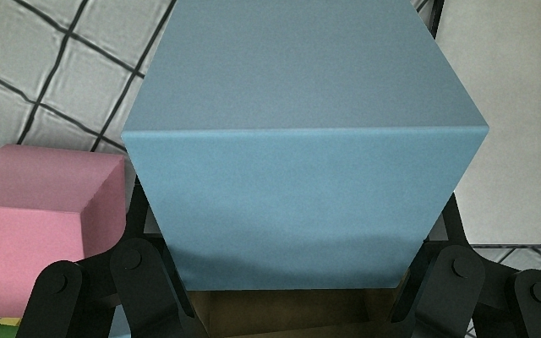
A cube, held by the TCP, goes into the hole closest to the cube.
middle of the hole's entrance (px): (286, 238)
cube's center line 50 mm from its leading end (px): (291, 105)
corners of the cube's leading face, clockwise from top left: (210, 146), (361, 144), (397, 291), (186, 292)
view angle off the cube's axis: 36.7°
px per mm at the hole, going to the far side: 2.0
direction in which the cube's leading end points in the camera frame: [0.02, 0.68, 0.73]
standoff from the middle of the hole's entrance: 19.0 mm
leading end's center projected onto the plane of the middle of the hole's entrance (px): (286, 231)
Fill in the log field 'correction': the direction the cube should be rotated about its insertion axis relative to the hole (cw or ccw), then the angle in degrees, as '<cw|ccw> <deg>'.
ccw 5.6
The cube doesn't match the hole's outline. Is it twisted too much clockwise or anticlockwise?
clockwise
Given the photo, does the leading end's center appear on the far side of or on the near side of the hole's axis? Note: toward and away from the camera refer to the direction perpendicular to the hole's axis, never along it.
far side
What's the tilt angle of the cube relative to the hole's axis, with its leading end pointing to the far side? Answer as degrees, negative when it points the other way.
-1.3
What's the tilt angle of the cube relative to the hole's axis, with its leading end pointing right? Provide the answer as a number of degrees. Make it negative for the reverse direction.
+0.7
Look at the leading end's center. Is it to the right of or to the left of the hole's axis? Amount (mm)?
right, 0.2 mm
